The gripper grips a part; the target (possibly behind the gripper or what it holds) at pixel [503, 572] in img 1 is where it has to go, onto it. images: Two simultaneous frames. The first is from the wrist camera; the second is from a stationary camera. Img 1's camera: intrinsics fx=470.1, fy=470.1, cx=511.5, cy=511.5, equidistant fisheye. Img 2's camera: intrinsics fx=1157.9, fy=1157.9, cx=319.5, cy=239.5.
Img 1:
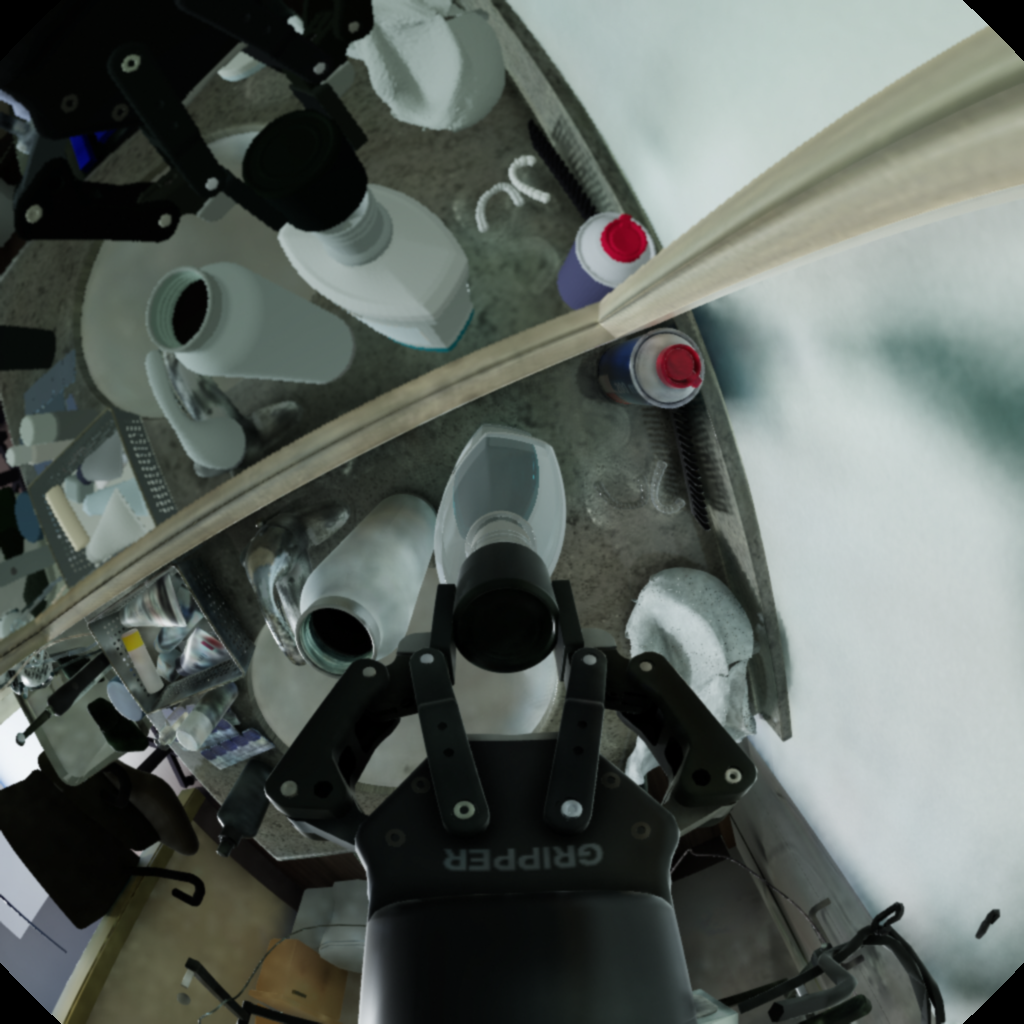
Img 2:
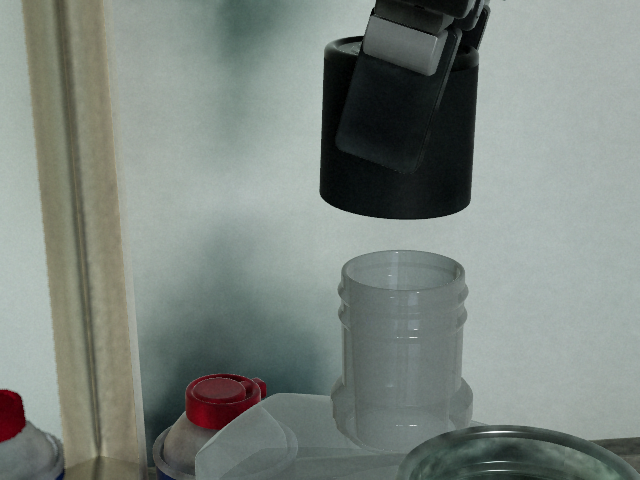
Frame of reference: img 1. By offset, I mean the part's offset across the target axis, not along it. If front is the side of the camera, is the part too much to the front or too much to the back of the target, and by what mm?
Too much to the front, 2.4 mm.
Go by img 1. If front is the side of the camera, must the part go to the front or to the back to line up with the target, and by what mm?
To the back, 2.4 mm.
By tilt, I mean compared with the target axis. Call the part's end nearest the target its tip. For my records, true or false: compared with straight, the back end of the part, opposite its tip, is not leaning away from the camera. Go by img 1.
False
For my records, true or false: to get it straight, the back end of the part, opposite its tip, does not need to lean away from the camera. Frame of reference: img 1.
True
